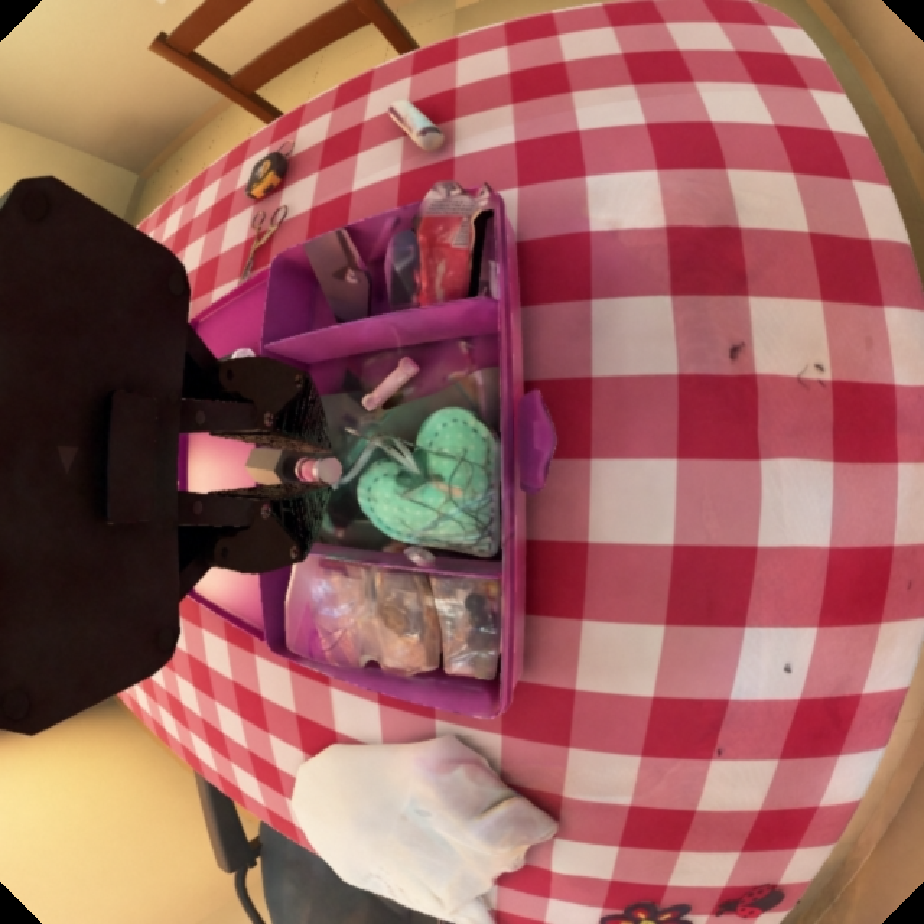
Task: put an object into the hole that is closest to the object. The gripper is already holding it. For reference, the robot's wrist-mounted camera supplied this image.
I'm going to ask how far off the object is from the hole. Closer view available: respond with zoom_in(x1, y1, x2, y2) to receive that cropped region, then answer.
zoom_in(250, 410, 400, 560)
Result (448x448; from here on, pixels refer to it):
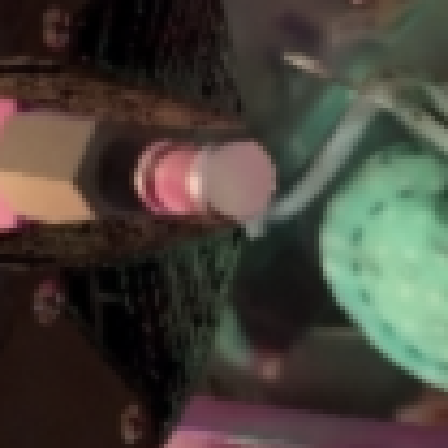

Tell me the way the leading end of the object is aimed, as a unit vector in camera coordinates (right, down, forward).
[-0.59, -0.04, 0.81]

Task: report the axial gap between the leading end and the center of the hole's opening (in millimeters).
17

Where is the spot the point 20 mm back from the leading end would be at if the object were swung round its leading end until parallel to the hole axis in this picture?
(232, 185)

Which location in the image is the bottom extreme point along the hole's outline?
(124, 212)

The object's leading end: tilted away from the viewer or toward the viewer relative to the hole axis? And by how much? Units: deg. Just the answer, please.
16° away

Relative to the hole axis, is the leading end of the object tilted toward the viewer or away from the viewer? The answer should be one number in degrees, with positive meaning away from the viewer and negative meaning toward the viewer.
16

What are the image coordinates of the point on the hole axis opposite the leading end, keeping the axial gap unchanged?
(176, 180)

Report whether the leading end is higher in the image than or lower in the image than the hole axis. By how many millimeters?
0 mm

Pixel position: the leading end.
(168, 177)

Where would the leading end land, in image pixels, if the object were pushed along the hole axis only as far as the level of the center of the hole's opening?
(121, 170)

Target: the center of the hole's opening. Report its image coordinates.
(129, 173)

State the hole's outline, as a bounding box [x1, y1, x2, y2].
[96, 135, 161, 212]
